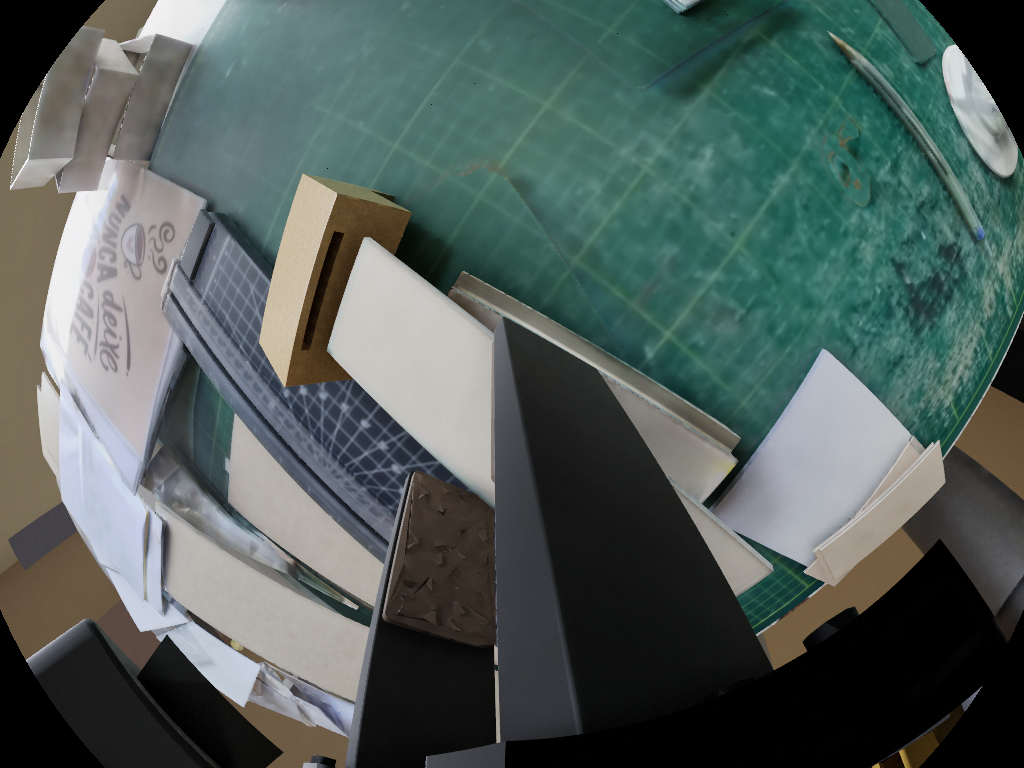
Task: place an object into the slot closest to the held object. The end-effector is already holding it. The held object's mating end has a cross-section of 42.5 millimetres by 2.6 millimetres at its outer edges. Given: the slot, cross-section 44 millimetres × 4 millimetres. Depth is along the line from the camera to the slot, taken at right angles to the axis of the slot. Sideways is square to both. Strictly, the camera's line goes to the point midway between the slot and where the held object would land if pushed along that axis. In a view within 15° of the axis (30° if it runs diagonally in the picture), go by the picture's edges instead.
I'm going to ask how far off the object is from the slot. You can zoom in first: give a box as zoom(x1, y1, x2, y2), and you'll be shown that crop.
zoom(220, 70, 590, 440)
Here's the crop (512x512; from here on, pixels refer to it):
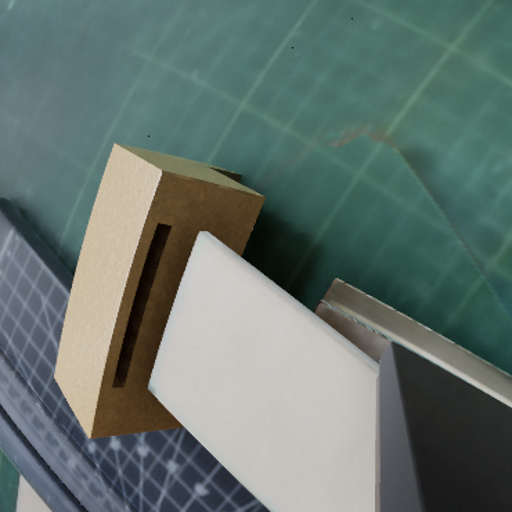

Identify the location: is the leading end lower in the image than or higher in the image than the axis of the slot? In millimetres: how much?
higher, 5.2 mm

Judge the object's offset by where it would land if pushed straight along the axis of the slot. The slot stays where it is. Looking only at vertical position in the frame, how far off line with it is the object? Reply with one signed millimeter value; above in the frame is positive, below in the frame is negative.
+5.2 mm

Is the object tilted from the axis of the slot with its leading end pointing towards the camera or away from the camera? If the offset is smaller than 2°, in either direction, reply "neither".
towards

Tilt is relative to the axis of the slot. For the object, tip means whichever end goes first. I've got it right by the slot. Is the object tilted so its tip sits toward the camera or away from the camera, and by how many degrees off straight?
Tip toward the camera, 12°

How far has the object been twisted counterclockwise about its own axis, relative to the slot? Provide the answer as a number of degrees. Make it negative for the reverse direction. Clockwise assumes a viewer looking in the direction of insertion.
5

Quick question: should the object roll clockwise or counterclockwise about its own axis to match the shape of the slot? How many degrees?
clockwise, 5°
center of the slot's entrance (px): (137, 310)
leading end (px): (171, 313)
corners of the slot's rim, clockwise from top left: (157, 222), (172, 225), (124, 387), (111, 387)
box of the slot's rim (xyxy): [111, 222, 172, 387]
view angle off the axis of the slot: 36°
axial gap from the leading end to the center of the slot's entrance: 11.2 mm
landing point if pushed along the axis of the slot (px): (151, 293)
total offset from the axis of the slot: 5.2 mm
